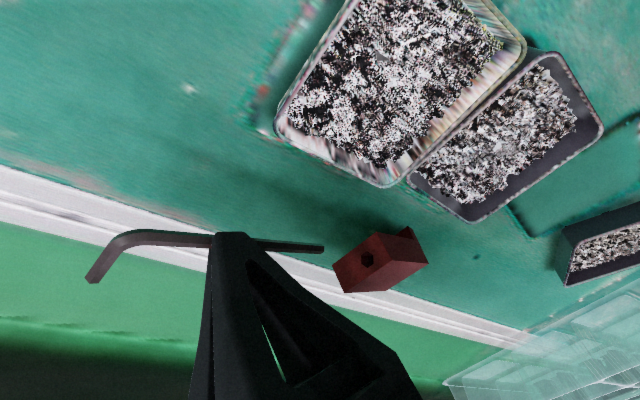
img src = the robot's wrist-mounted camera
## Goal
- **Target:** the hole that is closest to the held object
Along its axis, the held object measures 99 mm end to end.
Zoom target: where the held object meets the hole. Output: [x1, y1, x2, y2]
[270, 190, 390, 310]
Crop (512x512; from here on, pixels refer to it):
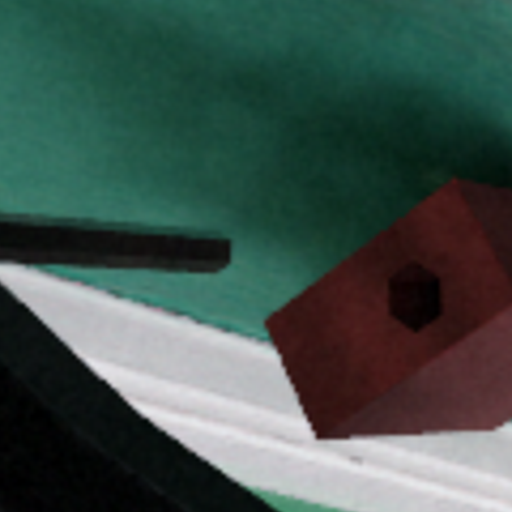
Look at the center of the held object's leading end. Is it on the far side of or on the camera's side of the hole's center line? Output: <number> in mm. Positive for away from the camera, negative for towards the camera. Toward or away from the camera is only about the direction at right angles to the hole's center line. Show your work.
Leading end at (217, 252), hole at (414, 296)
Gap along the axis ≈ 32.5 mm
Pushed straight in, it lands at (362, 267)
Its miss has a component of 54.5 px away from the camera
Scale that way ≈ 6.05 px/mm
Offset = 54.5 / 6.05 = 9.0 mm
Answer: 9.0
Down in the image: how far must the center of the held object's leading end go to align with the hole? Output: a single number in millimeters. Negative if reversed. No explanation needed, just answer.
3.2
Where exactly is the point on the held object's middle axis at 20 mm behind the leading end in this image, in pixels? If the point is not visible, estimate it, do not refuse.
(105, 244)
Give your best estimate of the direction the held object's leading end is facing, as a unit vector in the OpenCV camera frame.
[0.64, 0.16, 0.76]
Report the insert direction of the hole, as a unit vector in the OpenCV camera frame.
[0.64, 0.18, 0.75]
